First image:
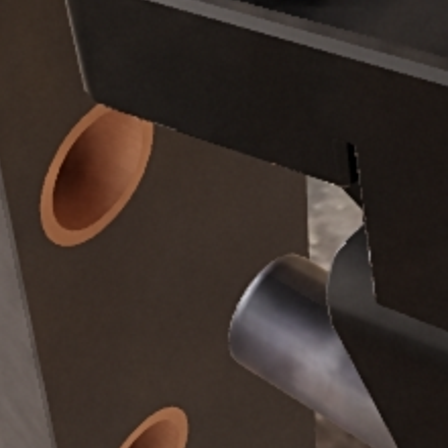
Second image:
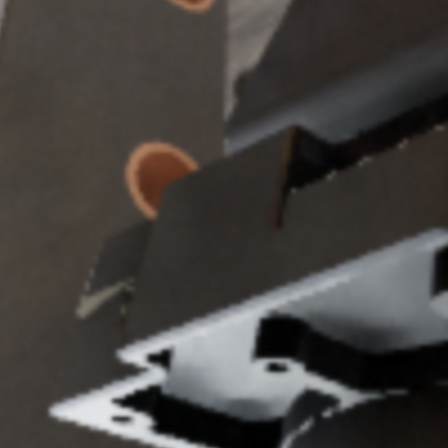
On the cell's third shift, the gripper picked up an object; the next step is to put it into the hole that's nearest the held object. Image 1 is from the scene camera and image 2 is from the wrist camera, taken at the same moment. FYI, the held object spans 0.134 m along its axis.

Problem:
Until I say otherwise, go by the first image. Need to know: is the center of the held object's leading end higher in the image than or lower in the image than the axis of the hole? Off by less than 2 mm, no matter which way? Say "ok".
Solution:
Lower

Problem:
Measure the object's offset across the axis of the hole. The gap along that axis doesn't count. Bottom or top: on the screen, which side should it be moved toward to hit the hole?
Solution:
top

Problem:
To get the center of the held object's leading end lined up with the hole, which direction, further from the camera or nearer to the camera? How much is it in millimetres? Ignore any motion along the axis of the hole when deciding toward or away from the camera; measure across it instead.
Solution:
Nearer, 4.6 mm

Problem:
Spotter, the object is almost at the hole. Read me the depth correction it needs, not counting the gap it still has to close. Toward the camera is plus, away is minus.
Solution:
+4.6 mm

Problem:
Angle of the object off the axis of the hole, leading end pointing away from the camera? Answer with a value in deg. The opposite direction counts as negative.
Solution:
-1
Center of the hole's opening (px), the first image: (98, 170)
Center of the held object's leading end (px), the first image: (262, 305)
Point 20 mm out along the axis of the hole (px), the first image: (233, 245)
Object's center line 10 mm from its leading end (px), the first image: (336, 348)
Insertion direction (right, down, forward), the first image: [-0.74, -0.40, 0.54]
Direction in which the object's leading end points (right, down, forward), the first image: [-0.75, -0.42, 0.52]
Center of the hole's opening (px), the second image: (169, 184)
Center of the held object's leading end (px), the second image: (257, 102)
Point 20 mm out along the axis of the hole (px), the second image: (238, 136)
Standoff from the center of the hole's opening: 24.5 mm
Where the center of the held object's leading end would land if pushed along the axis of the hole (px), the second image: (174, 161)
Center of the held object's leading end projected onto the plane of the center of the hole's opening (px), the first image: (98, 211)
